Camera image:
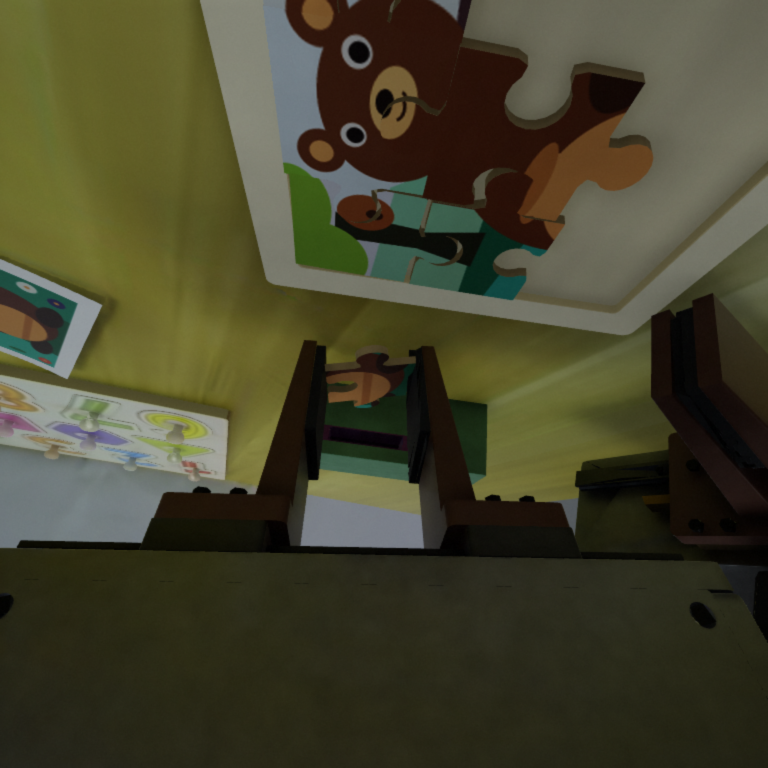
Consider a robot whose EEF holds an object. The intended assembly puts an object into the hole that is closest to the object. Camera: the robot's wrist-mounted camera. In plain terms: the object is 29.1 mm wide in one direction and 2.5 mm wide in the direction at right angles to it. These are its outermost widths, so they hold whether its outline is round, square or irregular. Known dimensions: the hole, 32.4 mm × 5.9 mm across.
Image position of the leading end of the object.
(365, 404)
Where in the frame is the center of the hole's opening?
(366, 437)
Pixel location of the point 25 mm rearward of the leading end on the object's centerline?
(368, 381)
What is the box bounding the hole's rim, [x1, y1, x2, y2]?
[328, 426, 403, 449]
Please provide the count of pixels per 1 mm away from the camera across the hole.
2.2
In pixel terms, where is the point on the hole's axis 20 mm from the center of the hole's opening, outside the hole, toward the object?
(369, 423)
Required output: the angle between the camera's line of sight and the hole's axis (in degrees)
17
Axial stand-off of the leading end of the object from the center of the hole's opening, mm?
20.7 mm
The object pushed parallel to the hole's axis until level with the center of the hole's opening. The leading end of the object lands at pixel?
(362, 421)
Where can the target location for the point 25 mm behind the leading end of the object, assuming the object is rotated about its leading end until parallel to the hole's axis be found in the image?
(370, 379)
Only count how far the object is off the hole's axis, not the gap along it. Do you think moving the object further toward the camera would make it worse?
No
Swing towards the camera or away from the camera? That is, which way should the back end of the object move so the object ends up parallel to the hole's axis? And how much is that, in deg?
1° away
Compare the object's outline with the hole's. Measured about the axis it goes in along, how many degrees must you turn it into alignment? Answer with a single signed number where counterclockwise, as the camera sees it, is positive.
-14 degrees
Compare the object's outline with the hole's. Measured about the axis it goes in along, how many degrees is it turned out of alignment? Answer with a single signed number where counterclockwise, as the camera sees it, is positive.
+14 degrees
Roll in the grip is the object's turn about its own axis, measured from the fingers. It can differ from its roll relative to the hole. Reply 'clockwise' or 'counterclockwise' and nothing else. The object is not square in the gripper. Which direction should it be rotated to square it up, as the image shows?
clockwise
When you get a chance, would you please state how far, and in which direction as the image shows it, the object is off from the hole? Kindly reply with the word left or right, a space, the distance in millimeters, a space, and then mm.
left 2.8 mm
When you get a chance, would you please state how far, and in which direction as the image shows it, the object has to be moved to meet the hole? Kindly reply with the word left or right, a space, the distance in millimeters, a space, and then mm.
right 2.8 mm
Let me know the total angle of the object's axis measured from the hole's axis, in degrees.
2
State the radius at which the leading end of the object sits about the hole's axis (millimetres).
7.7
